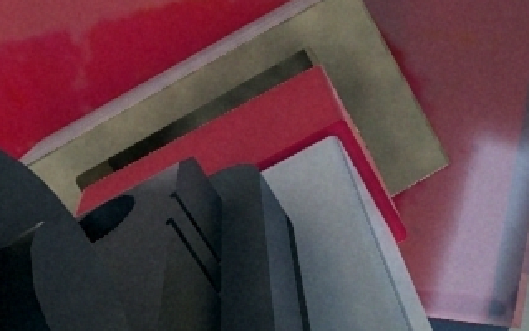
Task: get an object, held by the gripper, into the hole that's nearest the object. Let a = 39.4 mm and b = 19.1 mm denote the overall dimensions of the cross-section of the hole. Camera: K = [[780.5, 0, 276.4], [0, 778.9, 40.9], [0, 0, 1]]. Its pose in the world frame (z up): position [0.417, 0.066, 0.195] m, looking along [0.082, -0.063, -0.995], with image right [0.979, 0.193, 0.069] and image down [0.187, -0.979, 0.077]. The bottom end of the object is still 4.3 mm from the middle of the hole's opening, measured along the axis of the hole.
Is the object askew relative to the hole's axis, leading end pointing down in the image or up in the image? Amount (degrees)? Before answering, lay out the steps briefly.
Leading end at (229, 175)
10 mm back along its center line: (231, 209)
If it were straight, that would be at (230, 194)
The difference has a component of 15.4 px down in the image
At about 7.62 px/mm, that's 15.4 / 7.62 = 2.0 mm
Its tail end leans asin(2.0 / 10) = 12° that way, so its leading end points up in the image
=> 12° up
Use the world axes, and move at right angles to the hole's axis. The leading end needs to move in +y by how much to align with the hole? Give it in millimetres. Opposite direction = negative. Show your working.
Move right ≈ -0.7 mm, along [0.98, 0.19, 0.00]
Move down in the image ≈ -0.1 mm, along [0.19, -0.98, 0.00]
y: -0.7 × 0.19 + -0.1 × -0.98 = 0.0 mm
=> 0.0
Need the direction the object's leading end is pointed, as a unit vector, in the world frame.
[-0.05, 0.20, -0.98]
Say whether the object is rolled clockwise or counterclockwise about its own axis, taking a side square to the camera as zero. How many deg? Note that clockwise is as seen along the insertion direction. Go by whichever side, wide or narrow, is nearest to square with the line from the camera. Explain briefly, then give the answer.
Across its leading end, its midline runs from (114, 235) to (347, 113)
Square to the camera, that would run from (94, 183) to (361, 167)
So it's rolled about 27° counterclockwise
=> 27° counterclockwise
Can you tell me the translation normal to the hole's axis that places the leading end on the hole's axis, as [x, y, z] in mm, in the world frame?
[-0.7, 0.0, 0.0]
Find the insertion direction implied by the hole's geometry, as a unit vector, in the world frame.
[0.00, 0.00, -1.00]
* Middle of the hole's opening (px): (224, 167)
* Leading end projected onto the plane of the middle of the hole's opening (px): (229, 167)
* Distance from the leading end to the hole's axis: 0.7 mm
